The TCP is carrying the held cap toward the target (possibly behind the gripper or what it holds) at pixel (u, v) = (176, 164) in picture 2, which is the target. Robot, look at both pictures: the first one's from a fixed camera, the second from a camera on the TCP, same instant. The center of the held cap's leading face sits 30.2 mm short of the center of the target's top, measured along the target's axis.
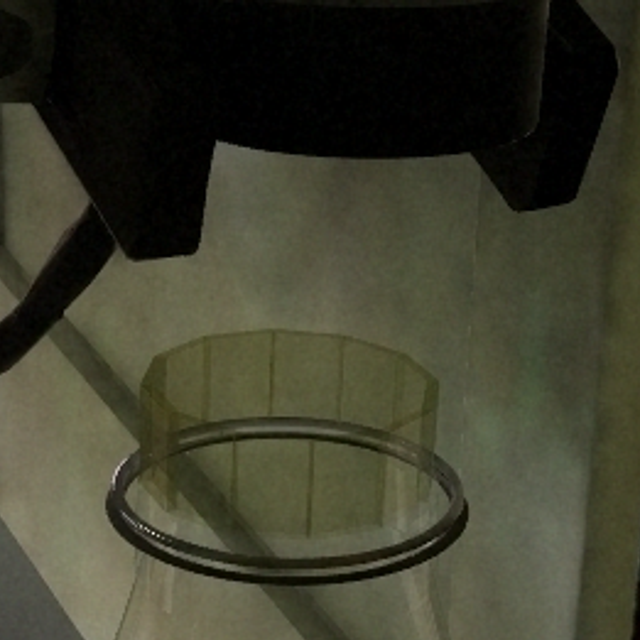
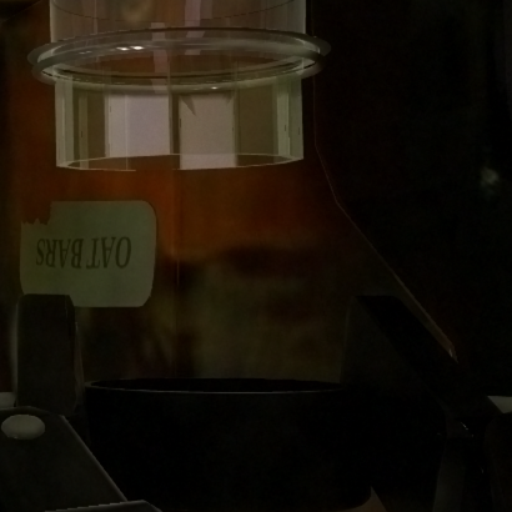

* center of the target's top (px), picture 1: (291, 381)
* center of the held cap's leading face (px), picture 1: (358, 119)
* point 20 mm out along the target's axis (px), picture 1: (296, 209)
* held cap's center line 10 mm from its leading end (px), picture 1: (360, 25)
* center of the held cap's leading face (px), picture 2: (215, 382)
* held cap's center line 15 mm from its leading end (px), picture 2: (219, 492)
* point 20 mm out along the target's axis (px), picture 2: (178, 309)
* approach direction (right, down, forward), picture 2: [0.00, -1.00, 0.05]
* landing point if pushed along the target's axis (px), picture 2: (212, 165)
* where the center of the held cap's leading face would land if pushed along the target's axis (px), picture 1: (347, 383)
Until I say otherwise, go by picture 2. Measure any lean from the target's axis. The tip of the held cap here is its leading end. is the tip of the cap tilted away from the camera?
yes
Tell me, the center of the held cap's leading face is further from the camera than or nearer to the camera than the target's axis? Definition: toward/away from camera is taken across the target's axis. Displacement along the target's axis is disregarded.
further
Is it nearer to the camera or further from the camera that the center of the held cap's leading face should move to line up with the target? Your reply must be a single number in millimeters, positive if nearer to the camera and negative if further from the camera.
4
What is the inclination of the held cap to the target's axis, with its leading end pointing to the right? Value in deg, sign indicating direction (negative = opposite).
-2
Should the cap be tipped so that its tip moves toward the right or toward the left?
Its tip should move toward the right.
